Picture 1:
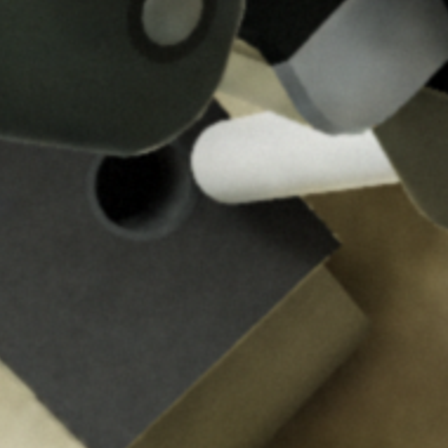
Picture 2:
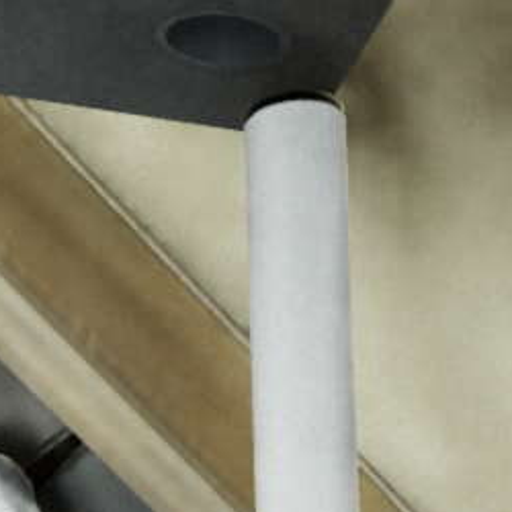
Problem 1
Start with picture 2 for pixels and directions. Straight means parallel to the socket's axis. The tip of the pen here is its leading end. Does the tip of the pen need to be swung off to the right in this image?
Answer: Yes.

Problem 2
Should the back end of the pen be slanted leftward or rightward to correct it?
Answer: It should be slanted leftward.

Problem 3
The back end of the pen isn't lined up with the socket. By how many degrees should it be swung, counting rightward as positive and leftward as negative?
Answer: -10°

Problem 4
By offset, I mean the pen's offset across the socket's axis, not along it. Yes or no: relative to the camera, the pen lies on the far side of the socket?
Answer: Yes

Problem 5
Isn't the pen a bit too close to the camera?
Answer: No

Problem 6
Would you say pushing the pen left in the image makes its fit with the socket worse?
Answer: No

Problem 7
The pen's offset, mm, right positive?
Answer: 6.4 mm

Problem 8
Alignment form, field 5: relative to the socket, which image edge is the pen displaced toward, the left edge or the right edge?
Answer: Right edge
